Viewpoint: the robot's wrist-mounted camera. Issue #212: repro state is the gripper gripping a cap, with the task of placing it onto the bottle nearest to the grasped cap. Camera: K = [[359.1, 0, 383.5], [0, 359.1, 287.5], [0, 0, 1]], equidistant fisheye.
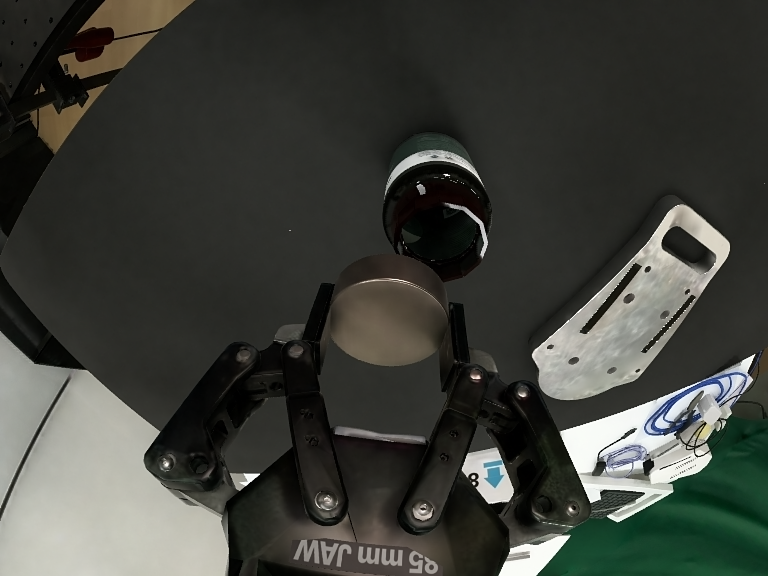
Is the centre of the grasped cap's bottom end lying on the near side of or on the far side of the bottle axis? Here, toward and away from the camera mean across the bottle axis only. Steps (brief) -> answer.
Leading end at (389, 301), bottle at (441, 245)
Gap along the axis ≈ 26.3 mm
Pushed straight on, it lands at (392, 268)
Its miss has a component of 22.6 px to the far side
Scale that way ≈ 1.6 px/mm
Offset = 22.6 / 1.6 = 14.1 mm
=> Far side

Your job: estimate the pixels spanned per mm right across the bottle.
2.0

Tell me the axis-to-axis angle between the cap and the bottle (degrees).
1
